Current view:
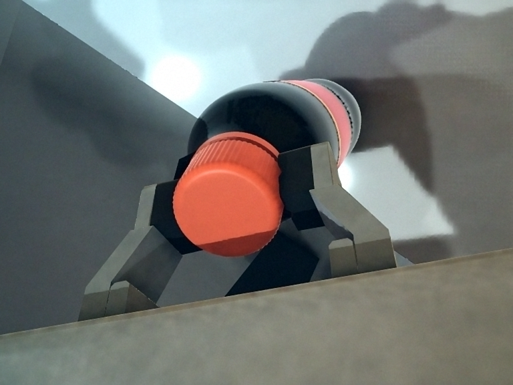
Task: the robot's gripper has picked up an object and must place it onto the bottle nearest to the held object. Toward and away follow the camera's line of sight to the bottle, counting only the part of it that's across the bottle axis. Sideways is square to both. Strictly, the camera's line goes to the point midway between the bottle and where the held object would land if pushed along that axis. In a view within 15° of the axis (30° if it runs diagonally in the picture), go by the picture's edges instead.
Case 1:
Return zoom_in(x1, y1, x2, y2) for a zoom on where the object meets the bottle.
zoom_in(130, 50, 370, 290)
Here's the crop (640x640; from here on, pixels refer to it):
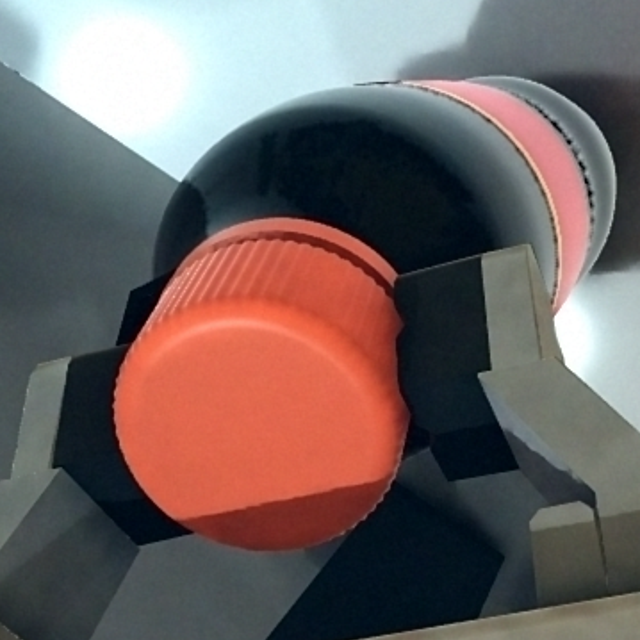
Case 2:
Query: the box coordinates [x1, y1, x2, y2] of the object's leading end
[160, 217, 424, 458]
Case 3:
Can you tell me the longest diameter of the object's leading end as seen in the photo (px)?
269
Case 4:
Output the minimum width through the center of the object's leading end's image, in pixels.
236
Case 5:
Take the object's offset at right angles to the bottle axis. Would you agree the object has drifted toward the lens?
Yes
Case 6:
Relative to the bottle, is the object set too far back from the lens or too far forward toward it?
Too far forward toward the lens, 13 mm.
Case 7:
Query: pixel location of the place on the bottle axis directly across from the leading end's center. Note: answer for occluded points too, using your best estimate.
[188, 372]
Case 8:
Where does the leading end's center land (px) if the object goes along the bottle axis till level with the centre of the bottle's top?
[305, 334]
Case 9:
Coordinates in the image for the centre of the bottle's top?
[205, 363]
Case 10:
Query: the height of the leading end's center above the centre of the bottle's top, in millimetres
5
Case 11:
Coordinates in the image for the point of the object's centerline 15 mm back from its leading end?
[265, 406]
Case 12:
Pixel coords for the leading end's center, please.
[291, 343]
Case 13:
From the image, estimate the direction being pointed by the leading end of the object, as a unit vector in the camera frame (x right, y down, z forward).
[0.15, -0.46, 0.88]
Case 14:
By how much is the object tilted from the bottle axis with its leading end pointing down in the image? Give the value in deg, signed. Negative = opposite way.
-15.3
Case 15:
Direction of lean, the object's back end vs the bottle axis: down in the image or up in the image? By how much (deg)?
15.3° down
